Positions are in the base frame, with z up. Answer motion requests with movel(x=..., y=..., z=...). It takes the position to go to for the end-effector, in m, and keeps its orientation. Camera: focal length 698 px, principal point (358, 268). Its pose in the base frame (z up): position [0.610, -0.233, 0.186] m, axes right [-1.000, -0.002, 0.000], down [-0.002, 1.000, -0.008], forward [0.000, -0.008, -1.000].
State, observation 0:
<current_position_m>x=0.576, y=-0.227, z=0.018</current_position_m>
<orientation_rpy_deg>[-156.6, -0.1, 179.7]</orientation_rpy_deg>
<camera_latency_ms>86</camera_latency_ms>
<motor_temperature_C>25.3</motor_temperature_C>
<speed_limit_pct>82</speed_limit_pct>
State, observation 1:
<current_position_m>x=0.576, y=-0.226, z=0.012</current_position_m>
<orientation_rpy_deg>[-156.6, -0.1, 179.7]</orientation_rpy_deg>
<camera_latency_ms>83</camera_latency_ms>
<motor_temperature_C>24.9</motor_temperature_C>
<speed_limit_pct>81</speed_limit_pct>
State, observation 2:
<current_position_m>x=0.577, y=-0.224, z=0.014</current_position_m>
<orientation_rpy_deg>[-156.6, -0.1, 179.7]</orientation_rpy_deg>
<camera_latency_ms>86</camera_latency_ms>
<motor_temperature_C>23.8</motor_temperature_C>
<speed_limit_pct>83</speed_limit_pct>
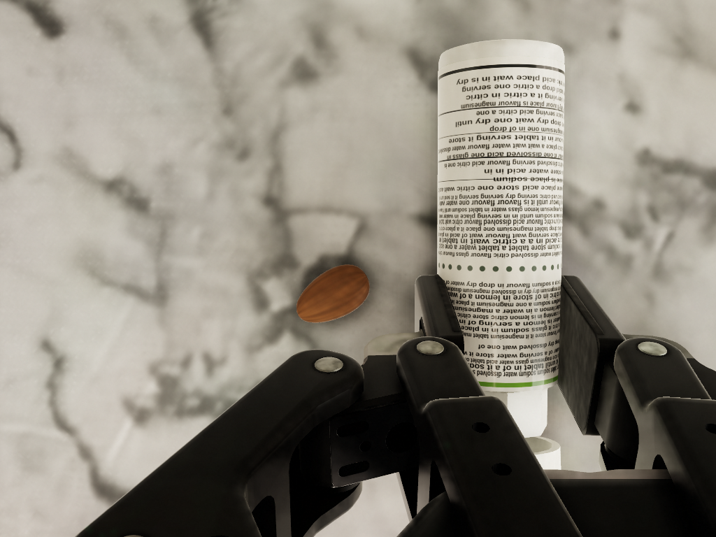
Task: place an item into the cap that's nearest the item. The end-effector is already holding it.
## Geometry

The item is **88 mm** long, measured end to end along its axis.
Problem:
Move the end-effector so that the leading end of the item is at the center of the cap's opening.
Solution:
movel(x=0.577, y=-0.220, z=0.014)
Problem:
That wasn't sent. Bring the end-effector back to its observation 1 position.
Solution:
movel(x=0.576, y=-0.226, z=0.012)
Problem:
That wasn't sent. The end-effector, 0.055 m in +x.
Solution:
movel(x=0.632, y=-0.224, z=0.014)
